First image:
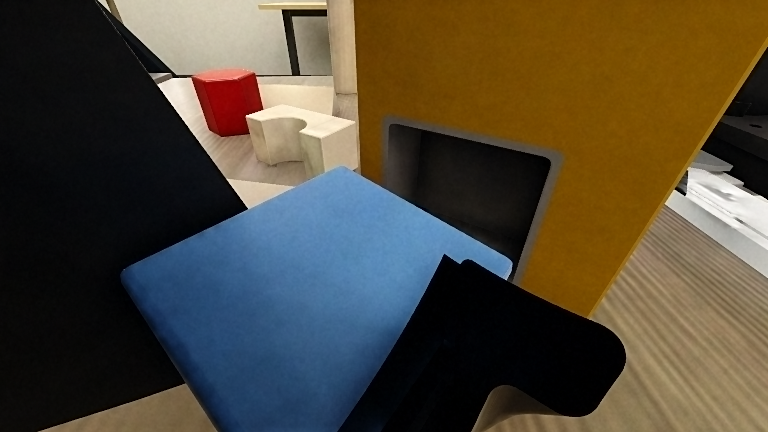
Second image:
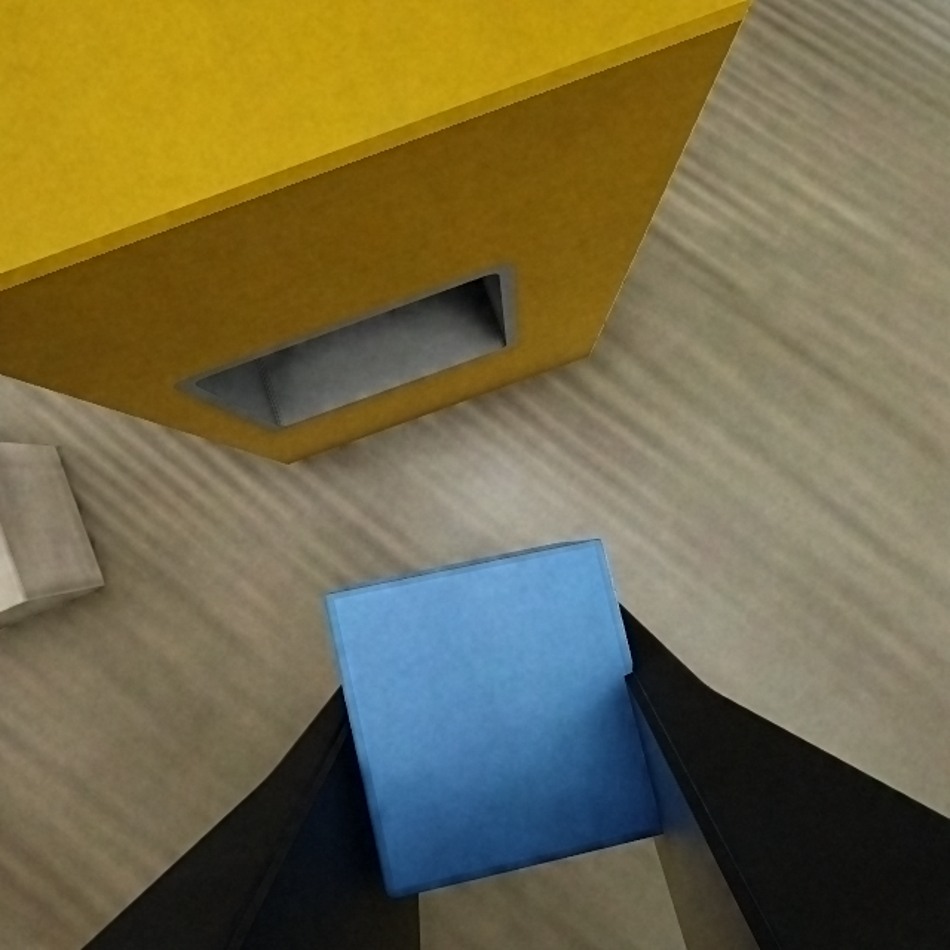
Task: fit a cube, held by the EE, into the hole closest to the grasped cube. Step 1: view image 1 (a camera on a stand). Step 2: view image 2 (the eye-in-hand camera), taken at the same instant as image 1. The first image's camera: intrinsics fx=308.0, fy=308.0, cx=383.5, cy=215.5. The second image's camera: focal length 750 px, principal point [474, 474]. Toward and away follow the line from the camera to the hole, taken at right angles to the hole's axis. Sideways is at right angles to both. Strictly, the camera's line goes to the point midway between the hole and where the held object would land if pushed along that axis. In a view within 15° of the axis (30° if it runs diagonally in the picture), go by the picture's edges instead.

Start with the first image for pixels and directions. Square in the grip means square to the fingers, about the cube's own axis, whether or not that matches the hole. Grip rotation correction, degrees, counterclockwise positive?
+9°

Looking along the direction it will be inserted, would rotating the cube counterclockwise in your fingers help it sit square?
Yes

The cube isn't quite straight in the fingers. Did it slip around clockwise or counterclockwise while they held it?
It slipped around clockwise, 9 degrees.

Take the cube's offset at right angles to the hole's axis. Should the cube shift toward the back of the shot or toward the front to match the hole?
Toward the back

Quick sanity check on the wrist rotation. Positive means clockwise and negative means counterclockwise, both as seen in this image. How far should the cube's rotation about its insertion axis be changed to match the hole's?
-6°

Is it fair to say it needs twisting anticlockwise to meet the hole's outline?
Yes

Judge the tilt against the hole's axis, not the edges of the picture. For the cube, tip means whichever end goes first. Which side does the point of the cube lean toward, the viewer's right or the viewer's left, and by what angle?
The viewer's right, 8°
